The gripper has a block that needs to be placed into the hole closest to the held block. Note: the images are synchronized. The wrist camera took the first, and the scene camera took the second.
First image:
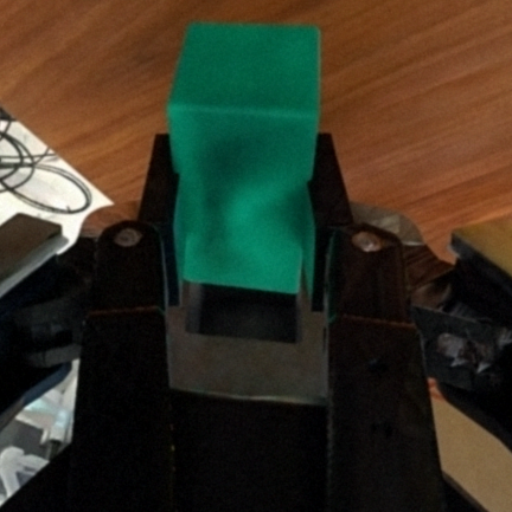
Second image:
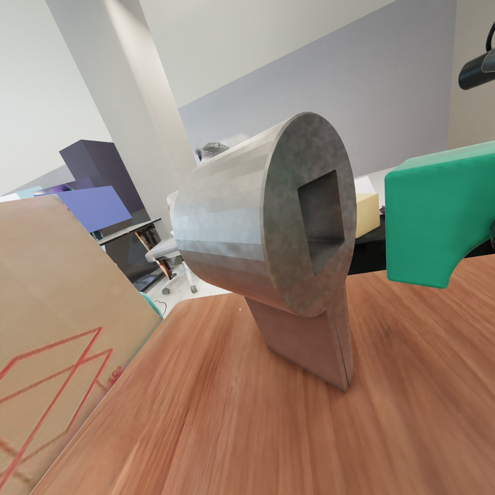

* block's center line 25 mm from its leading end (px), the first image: [245, 178]
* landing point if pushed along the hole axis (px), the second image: [325, 220]
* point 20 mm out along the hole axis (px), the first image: [244, 245]
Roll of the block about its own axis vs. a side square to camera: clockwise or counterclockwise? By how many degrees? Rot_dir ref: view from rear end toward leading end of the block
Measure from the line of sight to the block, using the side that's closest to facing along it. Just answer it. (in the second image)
17° counterclockwise
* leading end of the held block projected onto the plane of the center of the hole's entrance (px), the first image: [245, 286]
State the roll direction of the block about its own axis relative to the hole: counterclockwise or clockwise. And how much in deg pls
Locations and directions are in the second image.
2° clockwise
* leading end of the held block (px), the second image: [396, 216]
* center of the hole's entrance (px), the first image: [244, 286]
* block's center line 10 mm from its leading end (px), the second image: [442, 214]
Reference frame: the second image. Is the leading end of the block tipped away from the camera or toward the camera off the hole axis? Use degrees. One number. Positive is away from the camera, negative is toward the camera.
1
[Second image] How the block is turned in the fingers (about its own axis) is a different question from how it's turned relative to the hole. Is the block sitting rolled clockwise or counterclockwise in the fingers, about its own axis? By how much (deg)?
6° clockwise
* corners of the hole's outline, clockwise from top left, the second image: [296, 188], [336, 168], [344, 241], [314, 277]
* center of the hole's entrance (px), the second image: [325, 220]
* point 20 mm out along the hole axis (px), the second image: [388, 217]
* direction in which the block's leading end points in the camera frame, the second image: [-0.68, -0.07, 0.73]
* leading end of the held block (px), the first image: [244, 241]
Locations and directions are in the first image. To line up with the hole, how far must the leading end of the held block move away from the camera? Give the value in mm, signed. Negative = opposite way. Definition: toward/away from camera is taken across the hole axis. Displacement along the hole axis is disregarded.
0.2
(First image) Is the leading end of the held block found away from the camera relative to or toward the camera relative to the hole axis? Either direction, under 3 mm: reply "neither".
neither
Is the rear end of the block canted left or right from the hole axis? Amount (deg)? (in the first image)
1° right
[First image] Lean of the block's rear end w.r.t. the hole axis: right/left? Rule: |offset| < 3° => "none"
none
